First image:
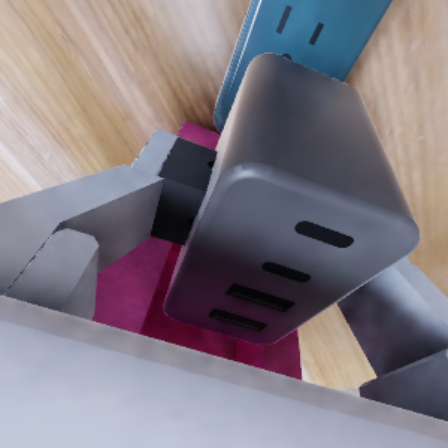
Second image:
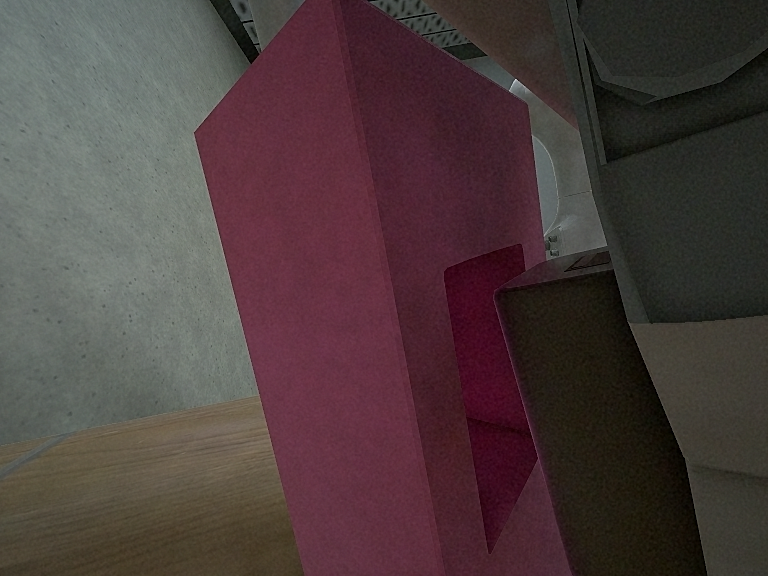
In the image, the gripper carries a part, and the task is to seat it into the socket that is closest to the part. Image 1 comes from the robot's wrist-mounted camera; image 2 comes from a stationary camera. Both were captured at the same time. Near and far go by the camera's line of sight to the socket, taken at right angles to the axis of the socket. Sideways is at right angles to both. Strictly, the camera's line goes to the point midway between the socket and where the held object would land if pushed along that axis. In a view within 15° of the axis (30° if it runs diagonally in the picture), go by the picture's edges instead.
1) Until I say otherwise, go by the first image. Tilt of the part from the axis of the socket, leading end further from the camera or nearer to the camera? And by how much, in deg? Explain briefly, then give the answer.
If it were straight, the part would be seen about 43° from end-on
It's seen about 35° from end-on
Its rear end leans 43 - 35 = 8° nearer to the camera, so its leading end points further from the camera
So: Further, 8°

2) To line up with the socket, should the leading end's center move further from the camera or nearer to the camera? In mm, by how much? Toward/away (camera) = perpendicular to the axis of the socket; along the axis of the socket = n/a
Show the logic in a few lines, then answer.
The first image: leading end at (227, 261), socket at (215, 278)
The second image: leading end at (548, 395), socket at (508, 375)
Let g be the gap along the axis, d the offset away from the first image's camera, and s the offset to the right in the first image
s ≈ 0.2 mm
In the first image it looks 6.2 mm out along the axis: 0.63 g + 0.78 d = 6.2
In the second image it looks 6.5 mm out along the axis: 0.93 g + 0.06 d - 0.36 s = 6.5
Solving: g = 6.9 mm, d = 2.4 mm
So: Nearer, 2.4 mm

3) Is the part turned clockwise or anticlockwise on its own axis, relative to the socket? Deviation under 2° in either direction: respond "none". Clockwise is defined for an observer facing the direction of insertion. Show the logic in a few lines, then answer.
Across its leading end, its midline runs from (186, 247) to (266, 274)
Matched to the socket, that would run from (186, 247) to (266, 274)
So it's rolled about 0°
So: none

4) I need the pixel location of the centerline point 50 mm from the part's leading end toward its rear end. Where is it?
(315, 127)

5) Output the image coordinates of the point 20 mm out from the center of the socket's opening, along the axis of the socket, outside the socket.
(240, 237)

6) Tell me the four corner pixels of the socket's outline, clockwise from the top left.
(183, 212), (264, 242), (263, 375), (137, 337)

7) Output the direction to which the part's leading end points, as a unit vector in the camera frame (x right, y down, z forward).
[-0.32, 0.65, 0.69]

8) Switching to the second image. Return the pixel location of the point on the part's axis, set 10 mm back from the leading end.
(619, 398)

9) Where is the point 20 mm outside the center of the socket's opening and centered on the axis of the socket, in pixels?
(647, 394)

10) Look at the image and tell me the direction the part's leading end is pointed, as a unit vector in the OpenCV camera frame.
[-0.71, 0.18, 0.67]

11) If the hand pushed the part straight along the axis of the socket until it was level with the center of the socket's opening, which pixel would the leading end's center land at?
(507, 388)

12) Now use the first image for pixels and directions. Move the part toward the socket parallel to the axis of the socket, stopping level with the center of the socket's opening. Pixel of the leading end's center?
(219, 274)
